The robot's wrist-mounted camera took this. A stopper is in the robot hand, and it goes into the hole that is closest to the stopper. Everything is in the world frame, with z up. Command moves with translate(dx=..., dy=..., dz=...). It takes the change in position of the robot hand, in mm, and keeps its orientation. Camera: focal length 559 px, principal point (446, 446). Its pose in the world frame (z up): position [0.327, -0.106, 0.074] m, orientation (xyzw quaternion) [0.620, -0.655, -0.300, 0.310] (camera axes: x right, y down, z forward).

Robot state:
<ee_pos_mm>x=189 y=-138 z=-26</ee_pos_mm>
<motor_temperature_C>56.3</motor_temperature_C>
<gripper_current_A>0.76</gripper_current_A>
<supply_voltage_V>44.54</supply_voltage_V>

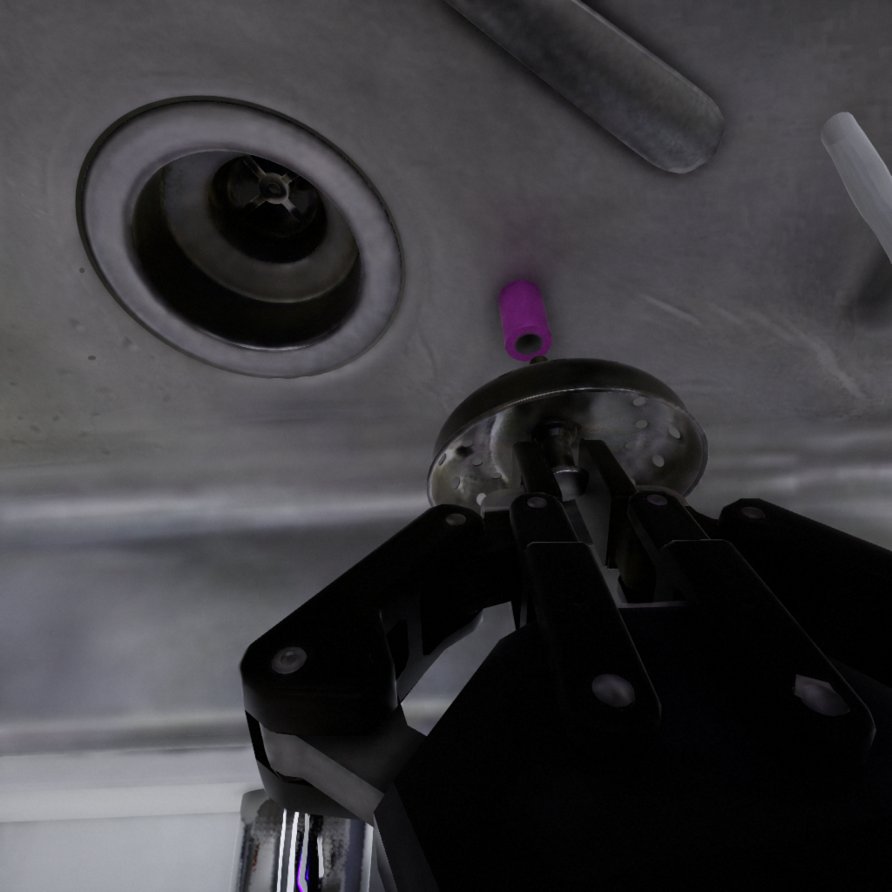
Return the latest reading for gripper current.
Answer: 0.76 A

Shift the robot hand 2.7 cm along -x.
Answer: translate(dx=-27, dy=0, dz=0)

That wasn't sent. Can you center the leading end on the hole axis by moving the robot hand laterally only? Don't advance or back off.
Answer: translate(dx=-4, dy=1, dz=0)
